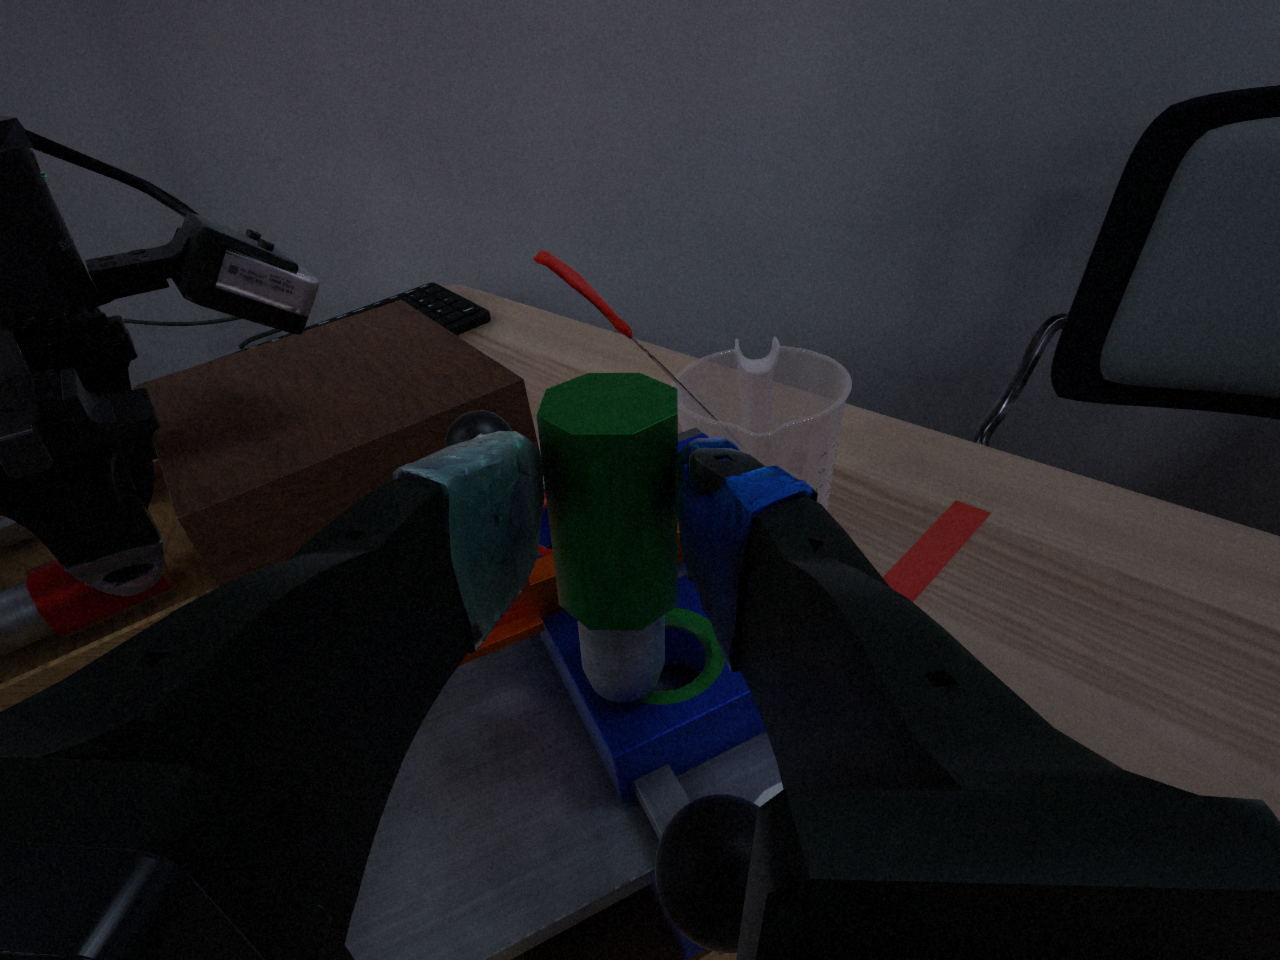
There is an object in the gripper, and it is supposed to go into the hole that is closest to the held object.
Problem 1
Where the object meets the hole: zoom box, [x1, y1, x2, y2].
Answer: [490, 410, 890, 810]
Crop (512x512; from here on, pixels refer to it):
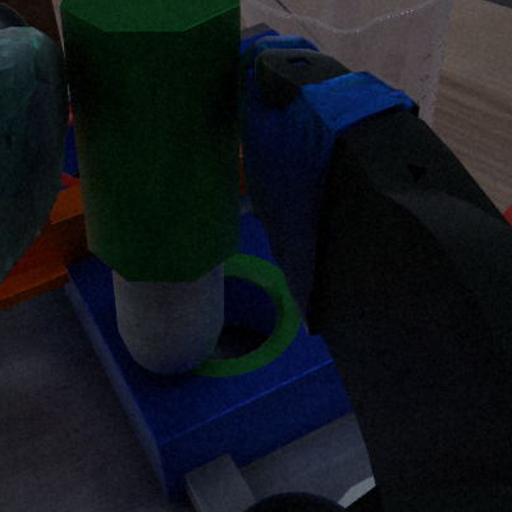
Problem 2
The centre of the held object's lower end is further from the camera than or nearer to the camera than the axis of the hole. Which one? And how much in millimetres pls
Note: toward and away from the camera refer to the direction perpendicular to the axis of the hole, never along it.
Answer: 6.2 mm nearer
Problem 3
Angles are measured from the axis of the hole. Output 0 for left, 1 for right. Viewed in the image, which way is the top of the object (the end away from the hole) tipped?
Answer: 1
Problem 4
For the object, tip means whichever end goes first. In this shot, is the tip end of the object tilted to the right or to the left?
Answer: It's tilted to the left.
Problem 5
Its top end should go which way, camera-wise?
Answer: Toward the camera.
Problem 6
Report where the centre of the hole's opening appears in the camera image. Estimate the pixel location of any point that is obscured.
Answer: (222, 310)
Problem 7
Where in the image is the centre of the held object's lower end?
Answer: (172, 340)
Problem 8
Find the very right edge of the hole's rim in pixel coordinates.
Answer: (280, 301)
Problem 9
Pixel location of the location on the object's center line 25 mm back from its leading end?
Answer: (165, 222)
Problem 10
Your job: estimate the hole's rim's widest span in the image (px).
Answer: 116
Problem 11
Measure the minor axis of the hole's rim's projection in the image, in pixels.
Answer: 89
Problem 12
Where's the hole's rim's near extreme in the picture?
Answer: (231, 357)
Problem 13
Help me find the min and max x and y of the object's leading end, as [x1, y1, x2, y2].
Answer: [126, 306, 218, 377]
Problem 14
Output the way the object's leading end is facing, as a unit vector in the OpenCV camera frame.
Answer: [0.03, 0.84, 0.54]
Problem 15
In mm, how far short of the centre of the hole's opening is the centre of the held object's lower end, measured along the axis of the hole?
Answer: 2.0 mm
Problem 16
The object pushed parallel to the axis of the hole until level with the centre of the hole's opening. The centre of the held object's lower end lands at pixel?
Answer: (173, 348)
